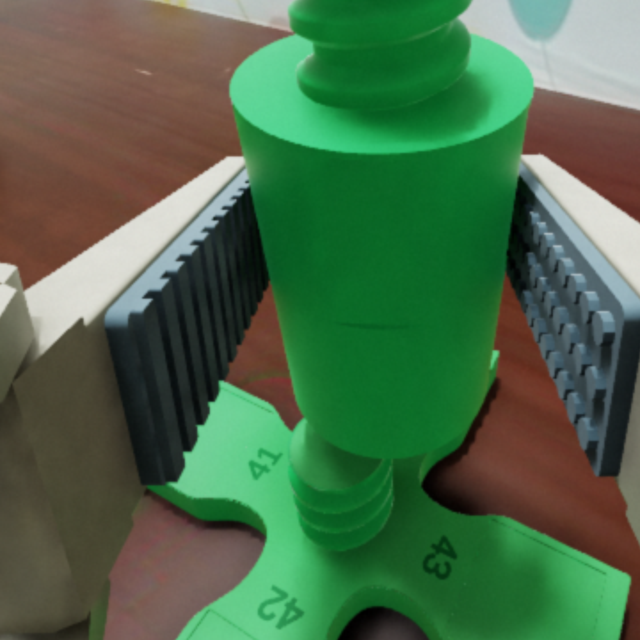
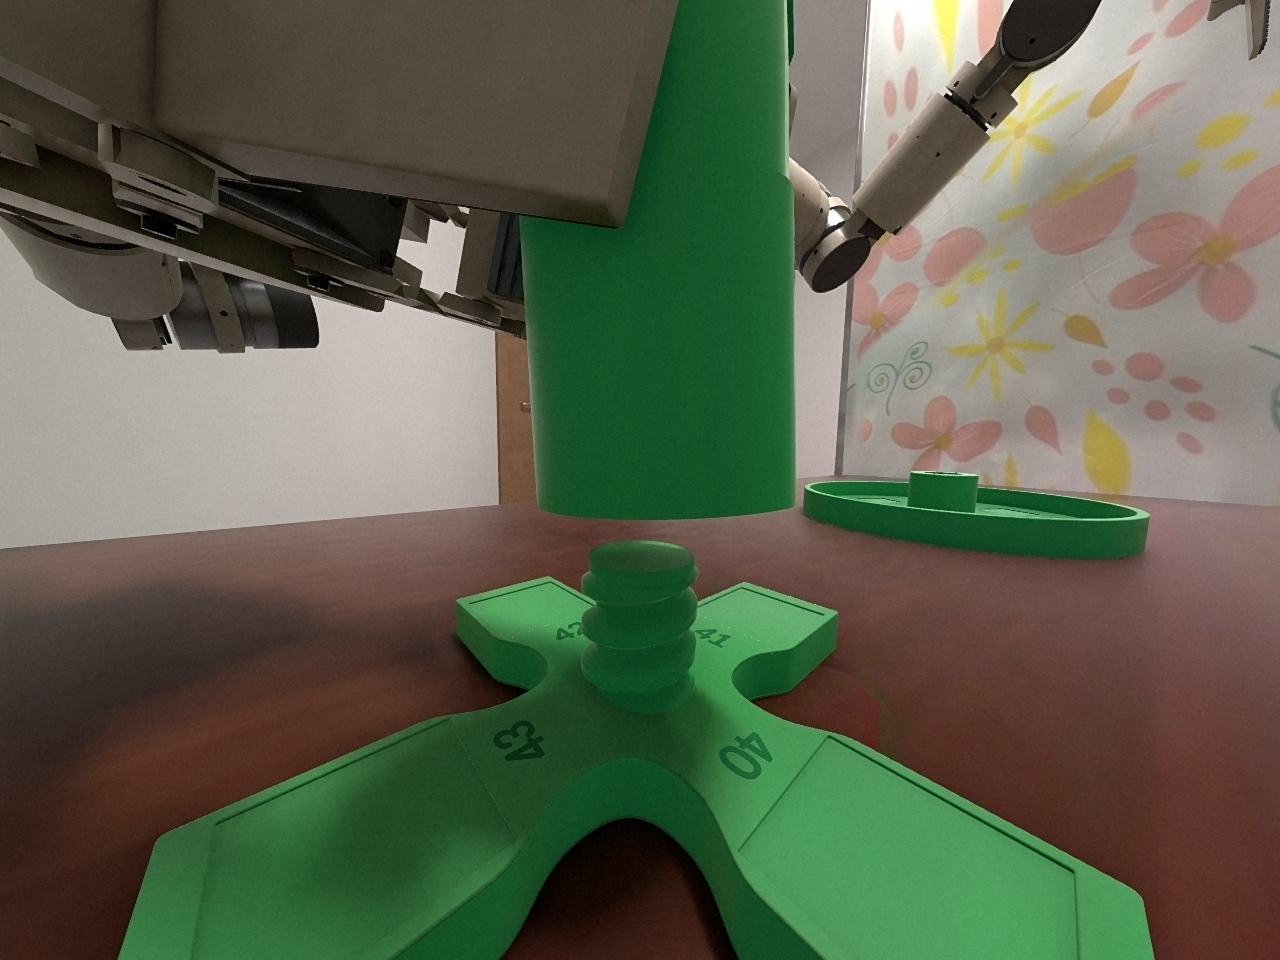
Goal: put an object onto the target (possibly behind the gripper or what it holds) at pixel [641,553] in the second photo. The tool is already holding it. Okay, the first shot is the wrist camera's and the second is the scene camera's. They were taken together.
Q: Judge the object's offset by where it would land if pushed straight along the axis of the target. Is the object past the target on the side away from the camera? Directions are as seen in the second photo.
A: No
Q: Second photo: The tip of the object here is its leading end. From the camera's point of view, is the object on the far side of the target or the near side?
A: The near side
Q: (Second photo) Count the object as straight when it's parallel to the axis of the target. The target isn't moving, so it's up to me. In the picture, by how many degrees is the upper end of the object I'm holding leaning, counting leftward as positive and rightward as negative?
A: 3°
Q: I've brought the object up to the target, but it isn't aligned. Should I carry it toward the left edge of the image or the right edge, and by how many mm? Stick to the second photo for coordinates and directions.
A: The left edge, 5.1 mm
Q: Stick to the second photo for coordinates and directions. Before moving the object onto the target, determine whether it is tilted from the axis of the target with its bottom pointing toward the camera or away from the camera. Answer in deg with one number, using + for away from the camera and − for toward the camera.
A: -1
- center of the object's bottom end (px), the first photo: [390, 368]
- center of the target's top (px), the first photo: [337, 443]
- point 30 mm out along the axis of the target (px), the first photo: [325, 350]
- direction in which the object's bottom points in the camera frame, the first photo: [0.00, 0.76, 0.66]
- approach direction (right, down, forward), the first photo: [0.00, 0.79, 0.61]
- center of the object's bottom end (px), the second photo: [670, 495]
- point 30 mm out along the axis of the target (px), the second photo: [643, 404]
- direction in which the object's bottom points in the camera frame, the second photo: [0.04, 1.00, 0.08]
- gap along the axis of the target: 0.0141 m
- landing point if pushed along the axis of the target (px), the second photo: [668, 579]
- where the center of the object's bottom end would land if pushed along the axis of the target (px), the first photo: [391, 409]
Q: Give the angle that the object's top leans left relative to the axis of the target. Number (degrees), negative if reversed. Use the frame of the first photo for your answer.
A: 0
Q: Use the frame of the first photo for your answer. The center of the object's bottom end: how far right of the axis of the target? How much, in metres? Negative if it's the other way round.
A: 0.0129
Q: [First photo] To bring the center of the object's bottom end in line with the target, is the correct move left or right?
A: left
